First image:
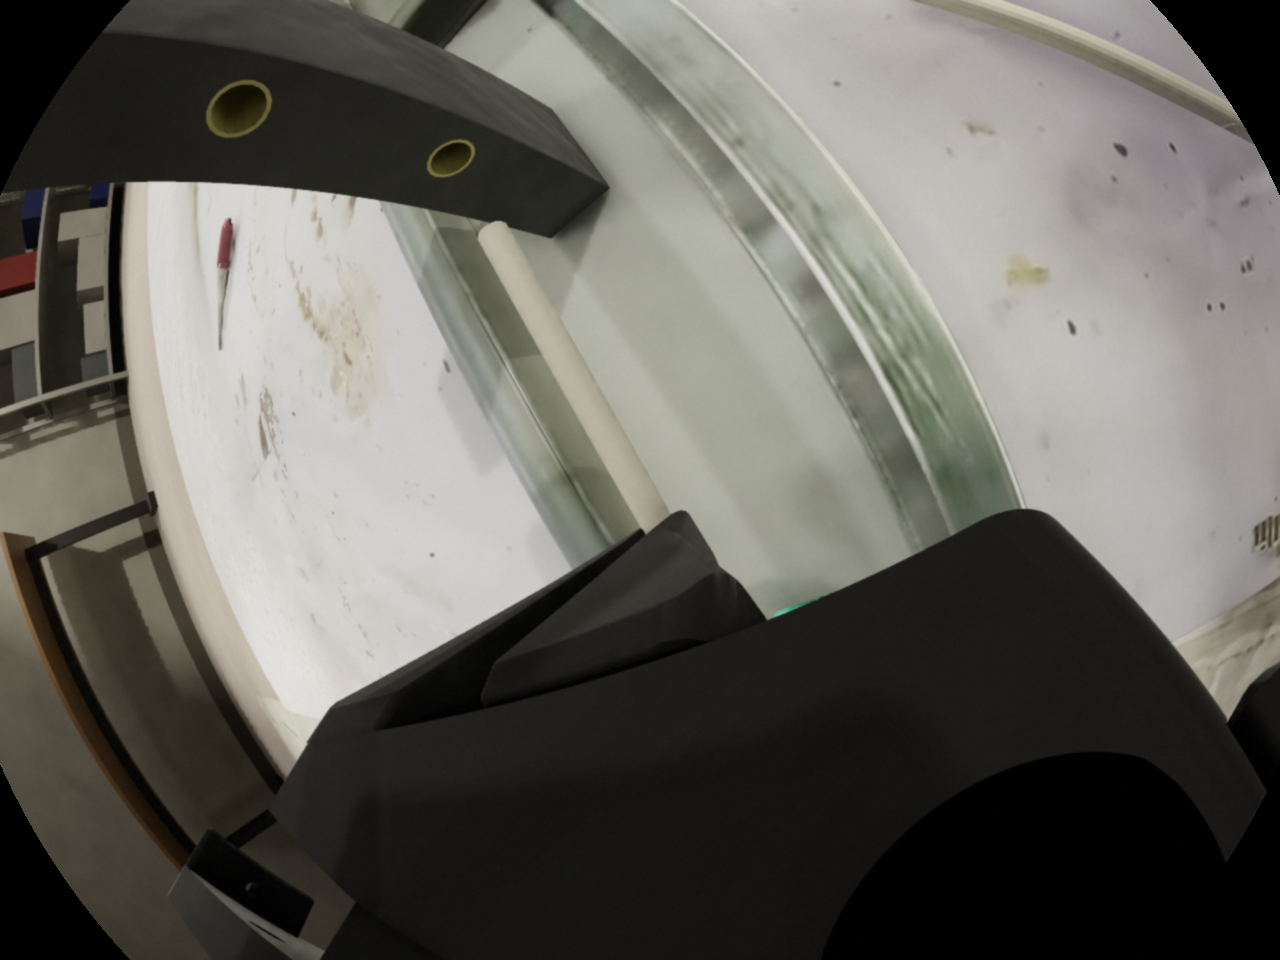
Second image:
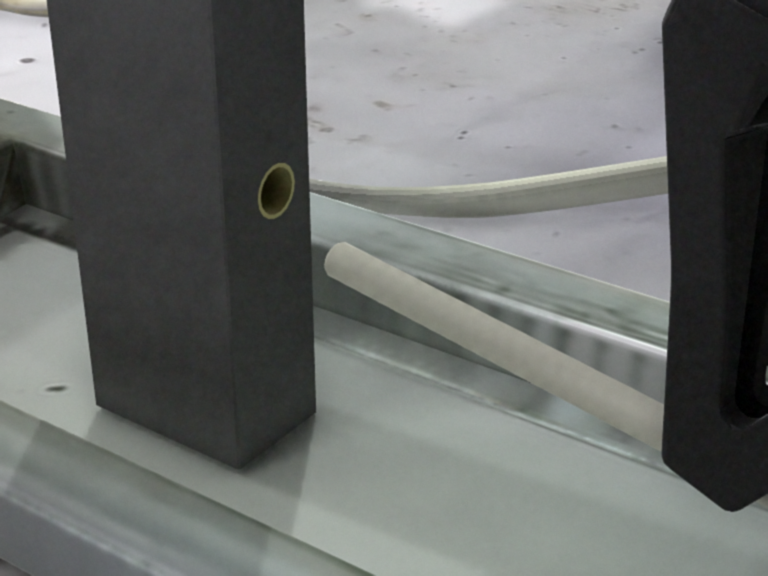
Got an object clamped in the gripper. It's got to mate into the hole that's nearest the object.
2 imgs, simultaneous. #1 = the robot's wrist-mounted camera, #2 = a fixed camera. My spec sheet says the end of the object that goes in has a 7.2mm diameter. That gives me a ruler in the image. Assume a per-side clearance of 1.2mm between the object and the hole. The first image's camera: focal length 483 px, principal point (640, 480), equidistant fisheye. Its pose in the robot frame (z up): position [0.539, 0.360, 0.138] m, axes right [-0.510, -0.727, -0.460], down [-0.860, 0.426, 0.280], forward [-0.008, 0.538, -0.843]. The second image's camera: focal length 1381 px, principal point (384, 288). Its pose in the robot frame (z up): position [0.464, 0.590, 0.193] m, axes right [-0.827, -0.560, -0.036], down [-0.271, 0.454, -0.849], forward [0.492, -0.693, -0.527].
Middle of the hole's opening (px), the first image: (451, 158)
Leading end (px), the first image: (491, 229)
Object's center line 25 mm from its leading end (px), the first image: (542, 321)
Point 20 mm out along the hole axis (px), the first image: (484, 218)
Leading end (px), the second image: (335, 258)
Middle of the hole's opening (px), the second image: (276, 190)
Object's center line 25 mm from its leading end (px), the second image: (439, 312)
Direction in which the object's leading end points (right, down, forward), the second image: [-0.77, -0.40, 0.49]
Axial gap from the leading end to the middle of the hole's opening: 17.6 mm
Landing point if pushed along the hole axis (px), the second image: (264, 234)
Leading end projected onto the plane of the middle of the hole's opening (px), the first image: (462, 179)
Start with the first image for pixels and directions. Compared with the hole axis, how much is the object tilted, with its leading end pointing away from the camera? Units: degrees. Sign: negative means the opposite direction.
-8
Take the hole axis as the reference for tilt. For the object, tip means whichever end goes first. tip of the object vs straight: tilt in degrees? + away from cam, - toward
-8°
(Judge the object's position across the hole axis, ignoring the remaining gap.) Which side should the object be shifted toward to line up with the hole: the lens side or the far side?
the lens side
